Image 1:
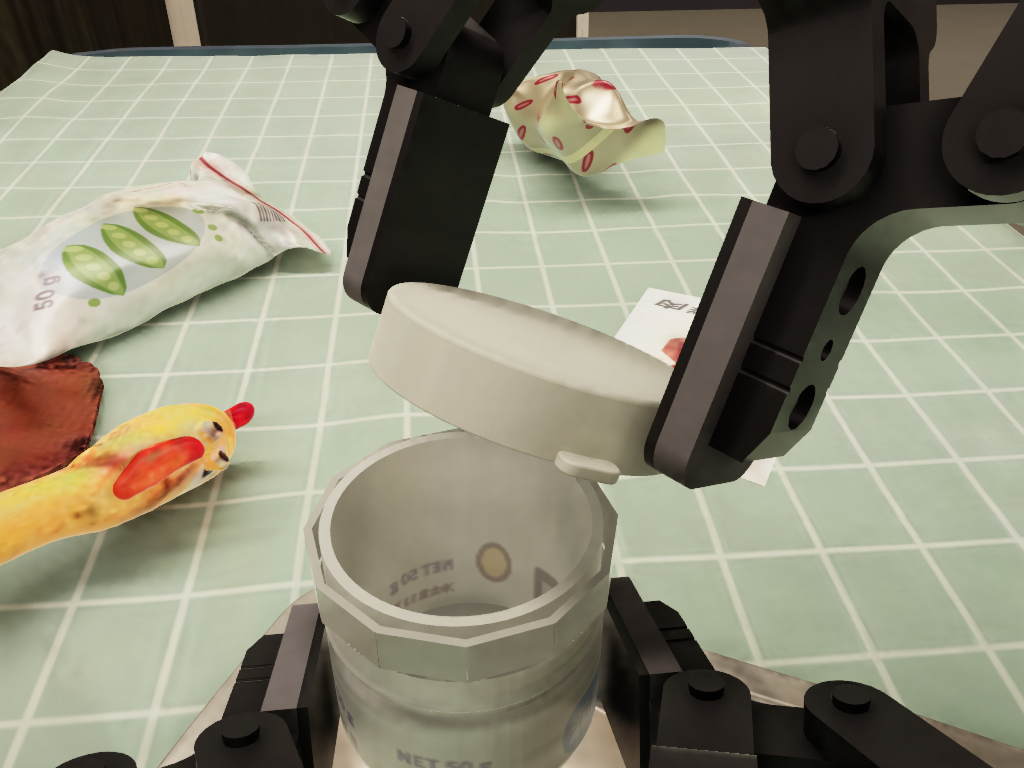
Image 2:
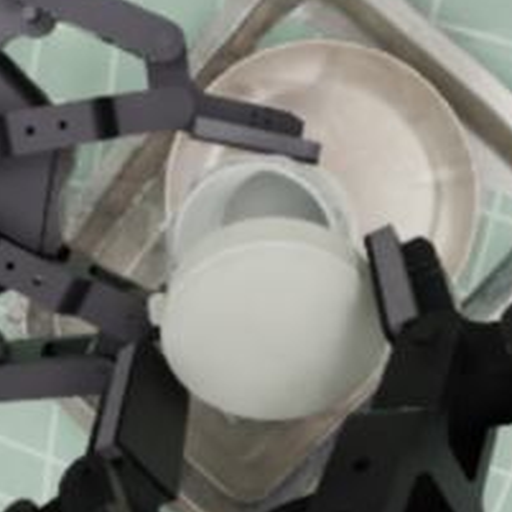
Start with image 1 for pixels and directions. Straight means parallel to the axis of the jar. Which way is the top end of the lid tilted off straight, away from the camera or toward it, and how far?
Away from the camera, 20 degrees
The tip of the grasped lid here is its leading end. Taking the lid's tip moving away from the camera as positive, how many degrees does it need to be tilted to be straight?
20°
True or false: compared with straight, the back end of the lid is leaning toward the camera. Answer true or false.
false
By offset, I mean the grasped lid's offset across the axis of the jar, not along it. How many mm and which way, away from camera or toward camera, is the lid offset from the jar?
10.2 mm away from the camera.
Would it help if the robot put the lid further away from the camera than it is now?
No
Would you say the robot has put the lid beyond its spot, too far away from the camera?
Yes
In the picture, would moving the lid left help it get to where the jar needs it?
Yes
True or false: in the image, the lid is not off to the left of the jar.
True
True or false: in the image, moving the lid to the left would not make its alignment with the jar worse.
True
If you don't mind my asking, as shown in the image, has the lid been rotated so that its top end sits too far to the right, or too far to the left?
Its top end sits 18° too far to the right.
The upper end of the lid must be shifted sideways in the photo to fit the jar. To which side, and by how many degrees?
Left, 18°
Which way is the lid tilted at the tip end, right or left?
Left
